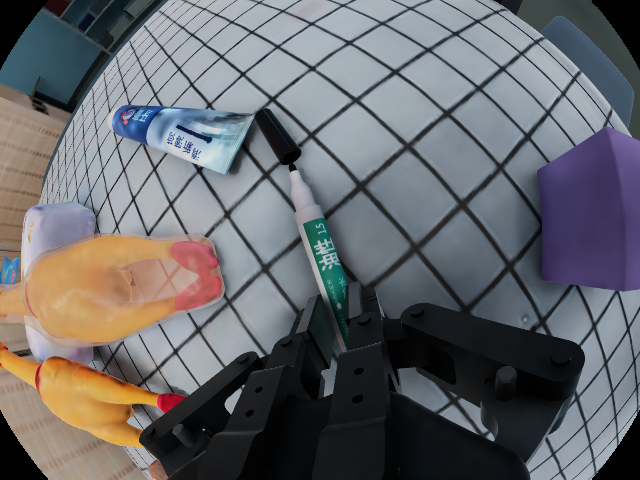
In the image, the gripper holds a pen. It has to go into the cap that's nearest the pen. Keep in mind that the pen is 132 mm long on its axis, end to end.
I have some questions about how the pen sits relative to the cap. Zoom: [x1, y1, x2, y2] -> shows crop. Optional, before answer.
[250, 140, 350, 240]
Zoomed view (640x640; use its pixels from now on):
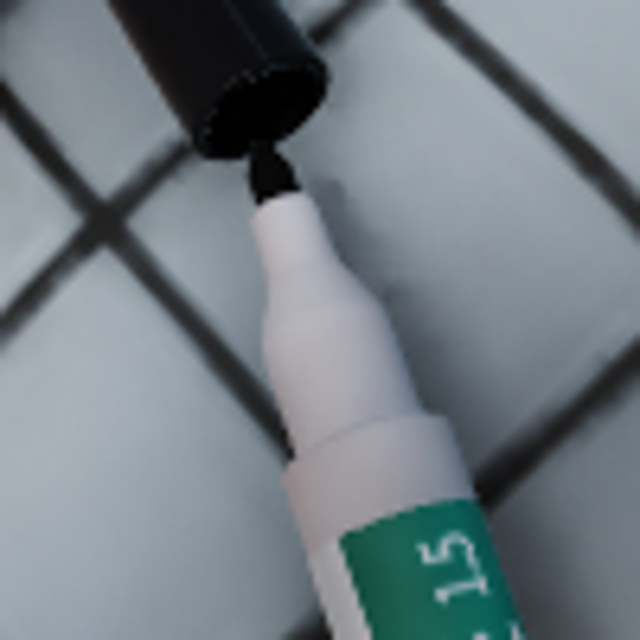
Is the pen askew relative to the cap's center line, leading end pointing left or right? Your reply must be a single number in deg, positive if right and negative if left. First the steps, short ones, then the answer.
Leading end at [259, 144]
30 mm back along its center line: [360, 435]
If it were straight, that would be at [426, 401]
The difference has a component of 74.2 px left
At about 11.6 px/mm, that's 74.2 / 11.6 = 6.4 mm
Its rear end leans asin(6.4 / 30) = 12° that way, so its leading end points right
So: +12
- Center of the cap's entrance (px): [263, 111]
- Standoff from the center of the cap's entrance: 4.0 mm
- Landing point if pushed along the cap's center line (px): [239, 113]
